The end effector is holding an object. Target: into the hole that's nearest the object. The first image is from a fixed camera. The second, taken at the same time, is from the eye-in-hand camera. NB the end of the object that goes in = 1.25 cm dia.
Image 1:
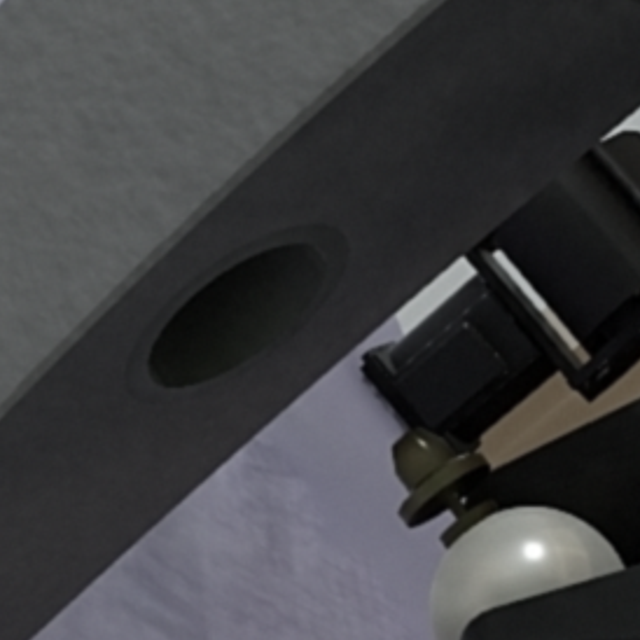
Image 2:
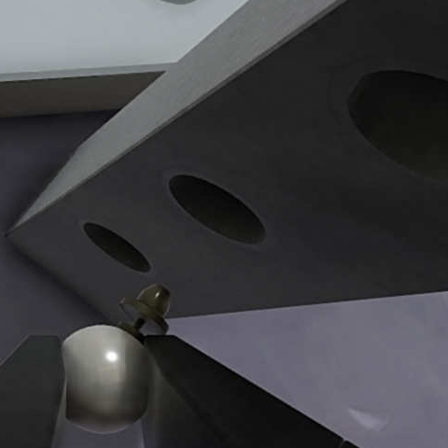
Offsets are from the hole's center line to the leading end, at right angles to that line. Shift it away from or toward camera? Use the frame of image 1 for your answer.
Away

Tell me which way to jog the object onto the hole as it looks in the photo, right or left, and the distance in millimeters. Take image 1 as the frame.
Left, 4.1 millimeters

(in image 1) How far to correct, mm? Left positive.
4.1 mm
